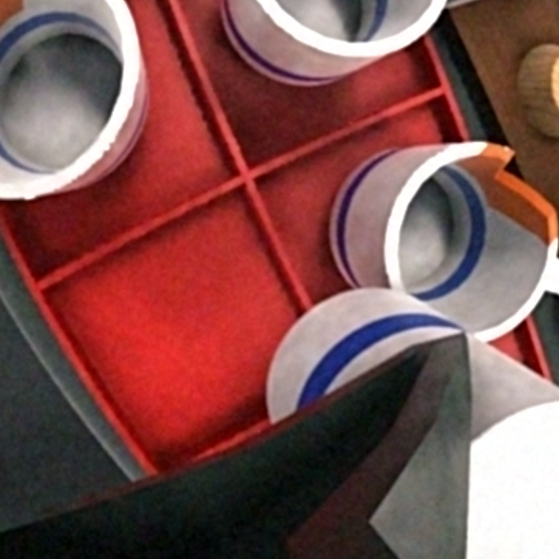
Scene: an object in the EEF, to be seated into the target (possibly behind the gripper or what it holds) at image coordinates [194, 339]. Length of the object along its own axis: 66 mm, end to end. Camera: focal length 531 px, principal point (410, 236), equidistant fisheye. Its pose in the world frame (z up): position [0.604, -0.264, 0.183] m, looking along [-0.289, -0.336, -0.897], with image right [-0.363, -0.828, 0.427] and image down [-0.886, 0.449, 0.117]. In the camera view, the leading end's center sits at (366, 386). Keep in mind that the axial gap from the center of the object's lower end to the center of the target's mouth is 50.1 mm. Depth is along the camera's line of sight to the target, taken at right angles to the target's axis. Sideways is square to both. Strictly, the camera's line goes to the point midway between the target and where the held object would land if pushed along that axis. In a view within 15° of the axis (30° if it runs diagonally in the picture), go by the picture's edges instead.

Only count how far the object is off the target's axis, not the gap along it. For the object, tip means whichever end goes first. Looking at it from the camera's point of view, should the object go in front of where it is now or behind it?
front
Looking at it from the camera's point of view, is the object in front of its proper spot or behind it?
behind
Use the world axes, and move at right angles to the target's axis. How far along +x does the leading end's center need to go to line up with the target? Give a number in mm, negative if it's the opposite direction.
17.8
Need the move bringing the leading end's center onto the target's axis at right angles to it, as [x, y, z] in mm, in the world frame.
[17.8, 36.9, 0.0]
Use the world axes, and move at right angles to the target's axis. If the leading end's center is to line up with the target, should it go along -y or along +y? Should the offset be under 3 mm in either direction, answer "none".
+y
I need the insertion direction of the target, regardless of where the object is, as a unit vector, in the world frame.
[0.00, 0.00, -1.00]
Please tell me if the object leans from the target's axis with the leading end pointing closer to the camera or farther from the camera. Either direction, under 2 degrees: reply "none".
none
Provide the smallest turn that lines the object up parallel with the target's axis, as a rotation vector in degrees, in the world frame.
[-1, 0, 0]
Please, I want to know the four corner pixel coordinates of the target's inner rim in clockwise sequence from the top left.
(39, 290), (245, 182), (341, 376), (159, 477)
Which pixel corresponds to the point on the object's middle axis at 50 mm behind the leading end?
(470, 482)
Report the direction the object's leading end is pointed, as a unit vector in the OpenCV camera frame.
[-0.44, -0.11, 0.89]
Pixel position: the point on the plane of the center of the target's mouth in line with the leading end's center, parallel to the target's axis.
(314, 331)
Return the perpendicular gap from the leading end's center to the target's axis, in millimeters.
41.0 mm
